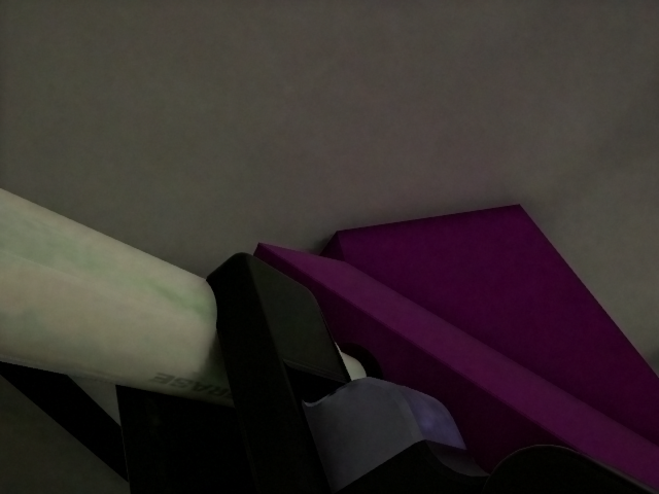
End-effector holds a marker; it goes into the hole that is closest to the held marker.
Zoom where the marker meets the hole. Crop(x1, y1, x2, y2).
crop(70, 84, 480, 494)
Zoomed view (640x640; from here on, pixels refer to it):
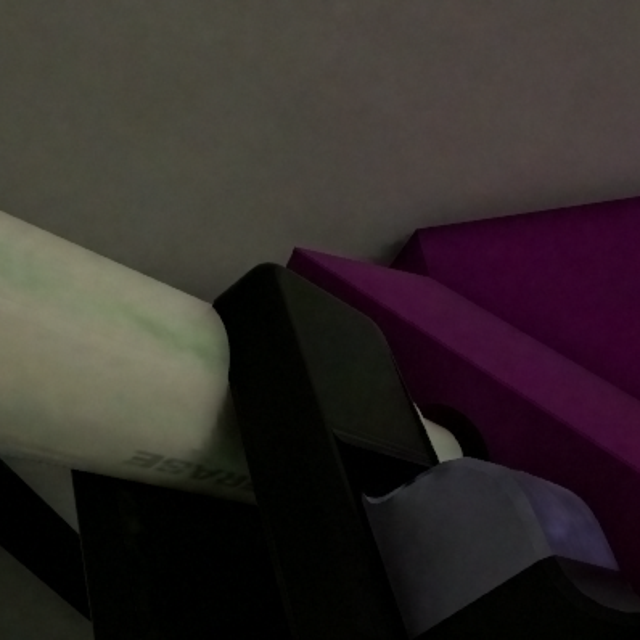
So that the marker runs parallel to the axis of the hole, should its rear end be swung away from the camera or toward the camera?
away
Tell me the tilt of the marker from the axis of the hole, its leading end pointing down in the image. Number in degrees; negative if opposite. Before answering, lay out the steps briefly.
Leading end at [426, 470]
50 mm back along its center line: [160, 385]
If it were straight, that would be at [133, 508]
The difference has a component of 118.7 px up in the image
At about 10.77 px/mm, that's 118.7 / 10.77 = 11.0 mm
Its rear end leans asin(11.0 / 50) = 13° that way, so its leading end points down in the image
Answer: 13
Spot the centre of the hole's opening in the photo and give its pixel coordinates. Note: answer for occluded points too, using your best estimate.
[433, 469]
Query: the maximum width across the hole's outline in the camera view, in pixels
136 px
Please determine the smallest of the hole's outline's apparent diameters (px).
109 px
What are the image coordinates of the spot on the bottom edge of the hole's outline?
[442, 538]
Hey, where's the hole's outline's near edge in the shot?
[490, 462]
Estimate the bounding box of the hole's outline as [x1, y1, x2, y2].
[381, 403, 491, 538]
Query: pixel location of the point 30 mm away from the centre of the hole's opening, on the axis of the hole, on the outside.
[293, 487]
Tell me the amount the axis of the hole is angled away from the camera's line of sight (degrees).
33 degrees
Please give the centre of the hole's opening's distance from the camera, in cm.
12.2 cm
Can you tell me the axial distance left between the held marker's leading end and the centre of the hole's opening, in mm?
2.3 mm
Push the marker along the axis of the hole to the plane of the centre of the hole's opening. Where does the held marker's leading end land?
[435, 469]
